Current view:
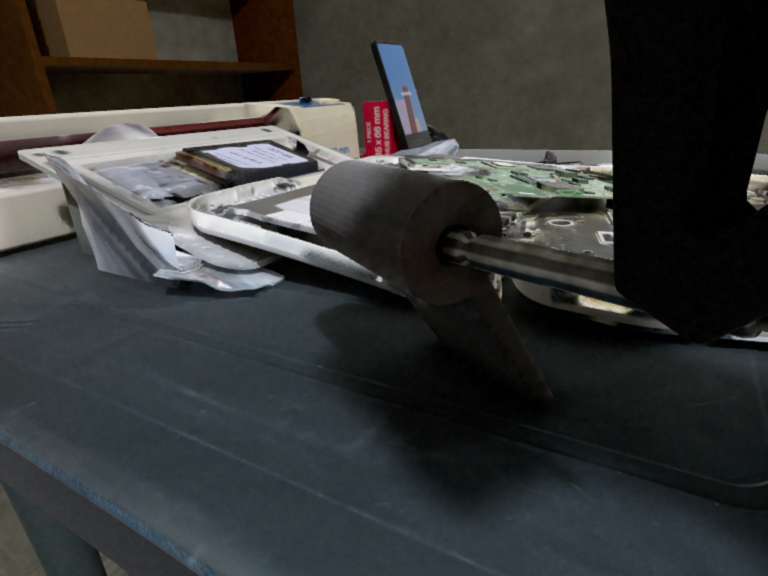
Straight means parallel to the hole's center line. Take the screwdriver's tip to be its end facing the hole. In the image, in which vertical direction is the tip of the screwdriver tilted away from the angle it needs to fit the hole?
Down
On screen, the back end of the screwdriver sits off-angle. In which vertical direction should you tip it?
Down
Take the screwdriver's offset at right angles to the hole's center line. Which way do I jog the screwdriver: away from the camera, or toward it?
away
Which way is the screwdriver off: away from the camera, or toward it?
toward
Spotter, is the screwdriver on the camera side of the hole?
Yes
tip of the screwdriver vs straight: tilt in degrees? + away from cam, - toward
-2°
